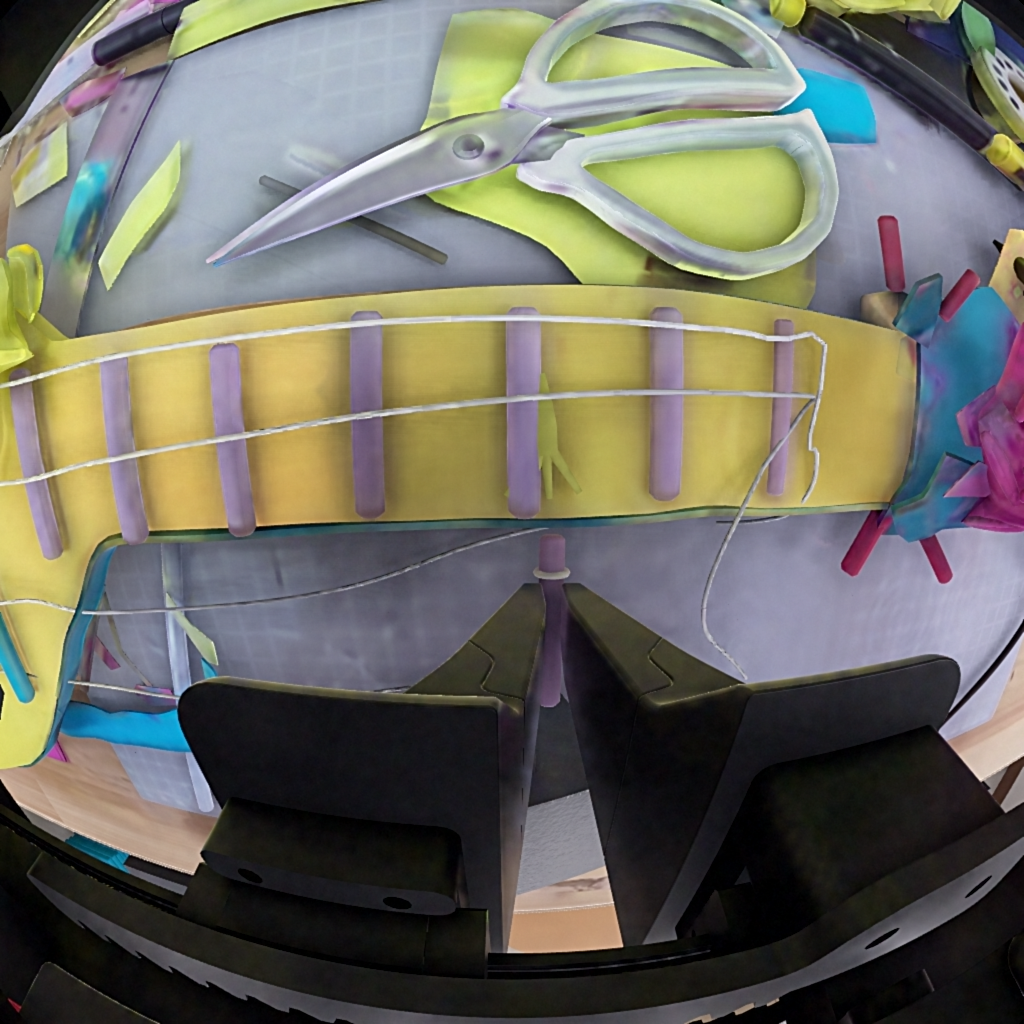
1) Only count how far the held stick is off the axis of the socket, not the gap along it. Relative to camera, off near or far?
Far
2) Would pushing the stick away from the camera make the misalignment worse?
Yes
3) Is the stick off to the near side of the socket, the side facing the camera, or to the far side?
far
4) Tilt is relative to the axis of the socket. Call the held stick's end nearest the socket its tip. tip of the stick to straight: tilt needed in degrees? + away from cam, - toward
+7.7°
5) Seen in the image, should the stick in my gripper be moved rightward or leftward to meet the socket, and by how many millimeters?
Leftward, 4.5 mm
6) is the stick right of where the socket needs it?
yes
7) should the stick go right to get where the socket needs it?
no
